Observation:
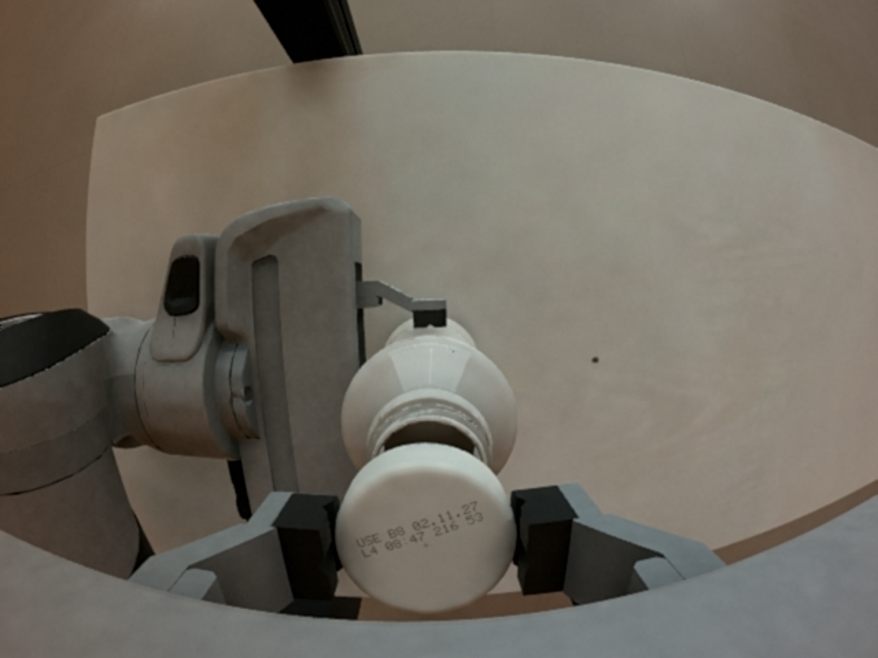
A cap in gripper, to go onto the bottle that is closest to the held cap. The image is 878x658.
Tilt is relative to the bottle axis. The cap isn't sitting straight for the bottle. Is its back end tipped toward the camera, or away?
Toward

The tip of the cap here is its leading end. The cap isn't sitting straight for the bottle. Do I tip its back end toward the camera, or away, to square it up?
Away

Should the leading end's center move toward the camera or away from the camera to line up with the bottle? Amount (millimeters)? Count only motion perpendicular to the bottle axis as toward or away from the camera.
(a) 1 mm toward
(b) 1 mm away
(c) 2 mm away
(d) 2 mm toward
d
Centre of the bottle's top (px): [428, 471]
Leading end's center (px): [426, 520]
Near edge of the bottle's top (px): [429, 416]
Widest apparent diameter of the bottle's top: 118 px
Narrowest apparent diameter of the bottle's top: 104 px
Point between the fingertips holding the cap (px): [425, 518]
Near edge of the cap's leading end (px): [427, 442]
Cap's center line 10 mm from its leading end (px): [425, 540]
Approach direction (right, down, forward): [-0.02, -0.10, 1.00]
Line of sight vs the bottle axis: 25 degrees
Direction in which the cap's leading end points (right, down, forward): [-0.02, 0.00, 1.00]
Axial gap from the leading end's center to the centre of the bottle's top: 23 mm
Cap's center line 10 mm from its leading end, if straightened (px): [425, 544]
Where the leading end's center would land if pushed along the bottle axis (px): [426, 477]
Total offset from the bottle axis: 2 mm
